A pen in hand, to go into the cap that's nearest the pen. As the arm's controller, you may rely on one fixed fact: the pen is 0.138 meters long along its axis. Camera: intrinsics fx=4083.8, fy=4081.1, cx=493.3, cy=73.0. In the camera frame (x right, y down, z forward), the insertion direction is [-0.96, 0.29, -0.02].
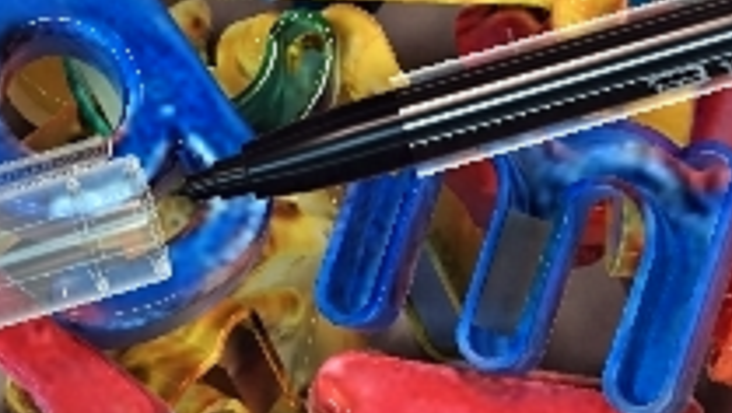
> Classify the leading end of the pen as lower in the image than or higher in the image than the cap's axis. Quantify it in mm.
higher, 1 mm

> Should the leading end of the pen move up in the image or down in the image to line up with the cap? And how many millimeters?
down, 1 mm

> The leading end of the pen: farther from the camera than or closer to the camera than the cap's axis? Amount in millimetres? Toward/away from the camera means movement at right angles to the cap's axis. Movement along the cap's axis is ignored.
Unclear from this view: probably between 8 mm closer and 9 mm farther. A closer look or another angle would help.

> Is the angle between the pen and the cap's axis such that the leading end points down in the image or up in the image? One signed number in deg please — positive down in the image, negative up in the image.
0

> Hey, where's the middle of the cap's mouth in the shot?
(152, 215)

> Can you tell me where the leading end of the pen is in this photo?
(164, 196)

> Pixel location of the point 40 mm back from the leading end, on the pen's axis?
(649, 56)

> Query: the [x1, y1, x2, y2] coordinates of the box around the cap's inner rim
[137, 166, 167, 264]

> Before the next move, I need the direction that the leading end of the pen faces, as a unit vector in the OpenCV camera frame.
[-0.96, 0.28, -0.03]

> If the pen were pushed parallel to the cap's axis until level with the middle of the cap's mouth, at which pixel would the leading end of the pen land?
(144, 202)
